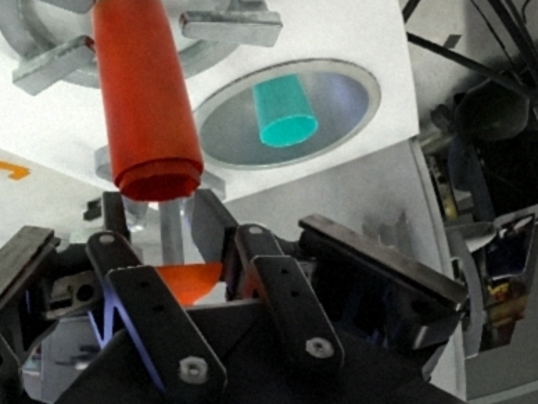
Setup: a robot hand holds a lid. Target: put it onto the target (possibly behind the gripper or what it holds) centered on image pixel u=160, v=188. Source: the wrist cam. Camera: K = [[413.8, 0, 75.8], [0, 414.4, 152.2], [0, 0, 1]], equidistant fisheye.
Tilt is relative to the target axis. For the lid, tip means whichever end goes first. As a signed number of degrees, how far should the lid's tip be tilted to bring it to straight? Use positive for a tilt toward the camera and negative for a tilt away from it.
-8°
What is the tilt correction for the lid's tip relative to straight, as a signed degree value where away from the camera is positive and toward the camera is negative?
+8°
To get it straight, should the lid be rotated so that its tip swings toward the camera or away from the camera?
Away from the camera
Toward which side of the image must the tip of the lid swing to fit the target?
Left
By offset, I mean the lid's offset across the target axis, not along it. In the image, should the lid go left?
Yes
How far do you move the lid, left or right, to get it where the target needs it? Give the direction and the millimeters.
1.7 mm left
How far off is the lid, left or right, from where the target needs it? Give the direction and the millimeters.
1.7 mm right
